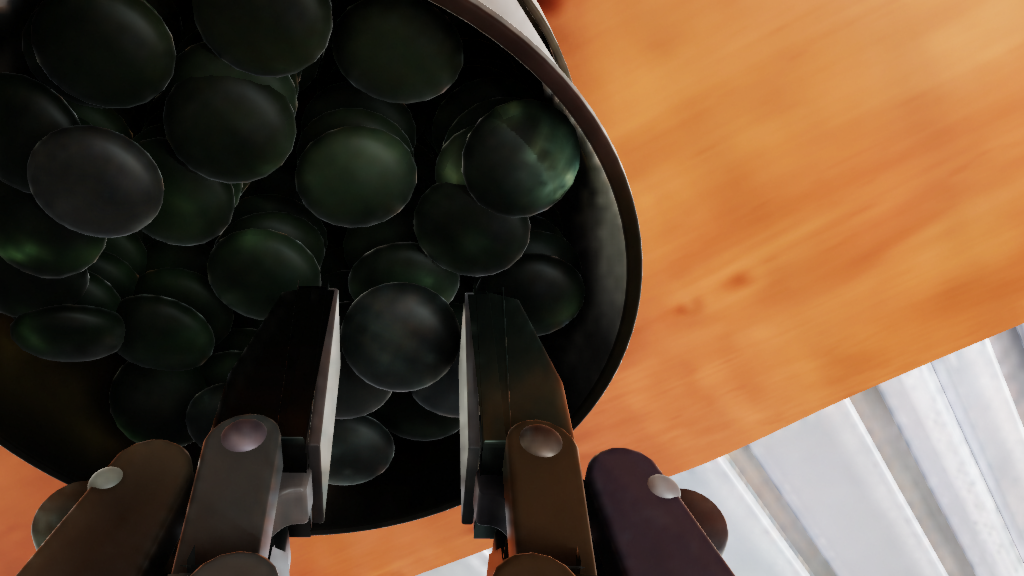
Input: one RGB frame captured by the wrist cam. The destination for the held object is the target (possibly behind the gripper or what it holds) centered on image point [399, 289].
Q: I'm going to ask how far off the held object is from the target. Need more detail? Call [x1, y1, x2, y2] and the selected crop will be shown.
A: [300, 230, 470, 400]
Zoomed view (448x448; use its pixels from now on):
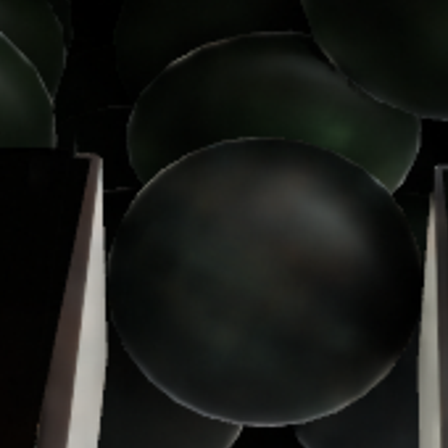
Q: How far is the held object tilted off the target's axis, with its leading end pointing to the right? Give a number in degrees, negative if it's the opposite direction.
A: 0.9
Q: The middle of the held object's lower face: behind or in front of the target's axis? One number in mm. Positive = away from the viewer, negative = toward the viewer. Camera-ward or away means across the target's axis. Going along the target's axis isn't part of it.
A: 2.0
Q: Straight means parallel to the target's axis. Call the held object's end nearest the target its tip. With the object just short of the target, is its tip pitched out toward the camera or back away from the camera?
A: Back away from the camera
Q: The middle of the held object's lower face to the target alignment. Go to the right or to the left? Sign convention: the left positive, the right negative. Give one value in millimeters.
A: 0.6
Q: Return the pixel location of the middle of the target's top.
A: (261, 155)
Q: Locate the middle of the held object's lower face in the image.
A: (266, 271)
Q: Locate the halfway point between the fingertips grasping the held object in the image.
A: (267, 222)
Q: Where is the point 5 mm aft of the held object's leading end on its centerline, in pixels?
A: (264, 305)
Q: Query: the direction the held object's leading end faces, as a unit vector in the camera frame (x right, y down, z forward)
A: [-0.07, -0.40, 0.91]
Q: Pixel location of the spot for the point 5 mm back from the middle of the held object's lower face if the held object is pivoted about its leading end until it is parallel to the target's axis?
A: (265, 322)
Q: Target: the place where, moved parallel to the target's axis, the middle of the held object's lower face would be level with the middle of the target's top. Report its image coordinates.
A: (269, 177)
